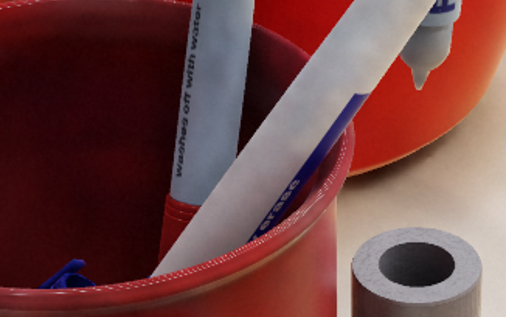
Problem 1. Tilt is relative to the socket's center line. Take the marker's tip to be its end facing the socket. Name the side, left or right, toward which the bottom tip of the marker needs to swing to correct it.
right

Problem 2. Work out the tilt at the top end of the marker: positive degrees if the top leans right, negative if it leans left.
+5°

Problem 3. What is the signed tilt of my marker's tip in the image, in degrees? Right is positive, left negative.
-5°
